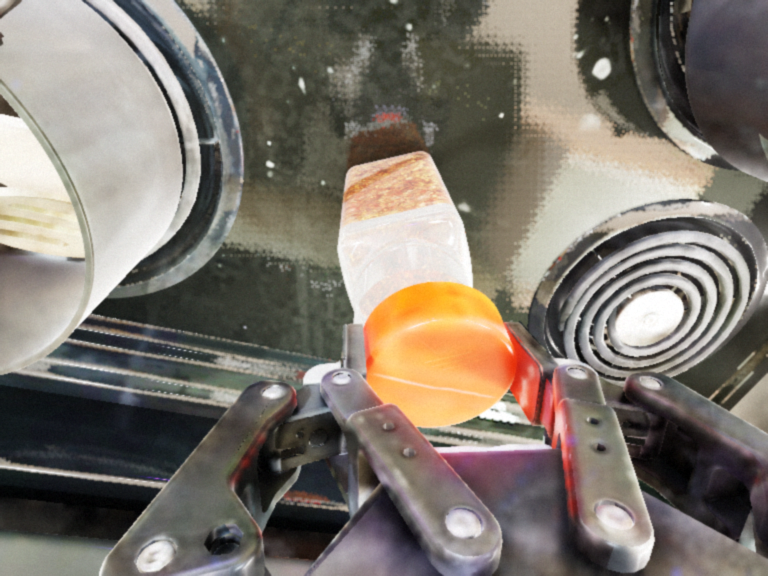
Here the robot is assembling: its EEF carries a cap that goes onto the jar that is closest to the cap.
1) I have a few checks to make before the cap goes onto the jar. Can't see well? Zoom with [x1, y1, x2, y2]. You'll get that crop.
[270, 140, 560, 430]
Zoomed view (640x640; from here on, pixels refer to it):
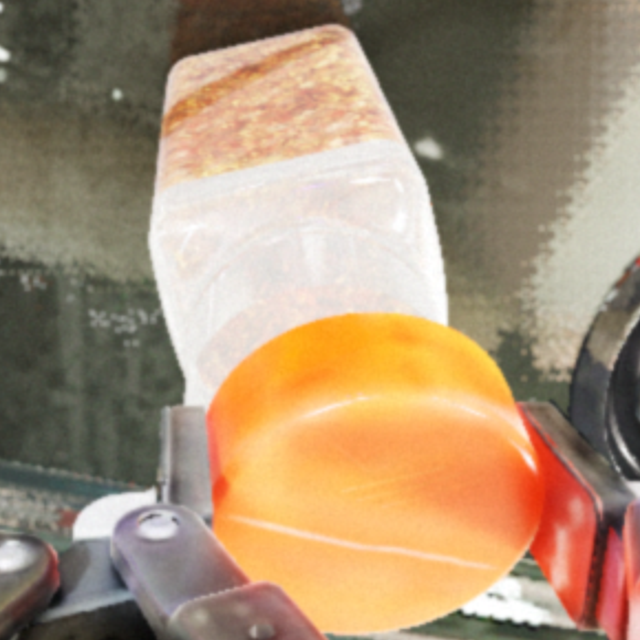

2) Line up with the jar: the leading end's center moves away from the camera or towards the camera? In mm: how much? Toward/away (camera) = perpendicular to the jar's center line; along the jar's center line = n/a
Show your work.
Leading end at [355, 438], jar at [322, 406]
Gap along the axis ≈ 6.1 mm
Pushed straight on, it lands at [351, 417]
Its miss has a component of 15.9 px away from the camera
Scale that way ≈ 4.35 px/mm
Offset = 15.9 / 4.35 = 3.7 mm
So: towards, 3.7 mm

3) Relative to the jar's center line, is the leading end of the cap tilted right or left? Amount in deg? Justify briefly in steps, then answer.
Leading end at [355, 438]
20 mm back along its center line: [374, 521]
If it were straight, that would be at [371, 516]
The difference has a component of 1.8 px right
At about 6.24 px/mm, that's 1.8 / 6.24 = 0.3 mm
Its back end leans asin(0.3 / 20) = 1° that way, so its leading end points left
So: left, 1°

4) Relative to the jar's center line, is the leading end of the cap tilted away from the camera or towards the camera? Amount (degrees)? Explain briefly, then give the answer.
Leading end at [355, 438]
20 mm back along its center line: [374, 521]
If it were straight, that would be at [371, 516]
The difference has a component of 6.3 px away from the camera
At about 4.56 px/mm, that's 6.3 / 4.56 = 1.4 mm
Its back end leans asin(1.4 / 20) = 4° that way, so its leading end points towards the camera
So: towards, 4°

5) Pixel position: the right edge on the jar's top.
[460, 381]

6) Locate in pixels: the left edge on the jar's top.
[186, 430]

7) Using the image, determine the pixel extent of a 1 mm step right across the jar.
5.5

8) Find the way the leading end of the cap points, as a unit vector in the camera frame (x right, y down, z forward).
[-0.07, -0.58, 0.81]

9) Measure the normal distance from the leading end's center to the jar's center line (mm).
6.0 mm
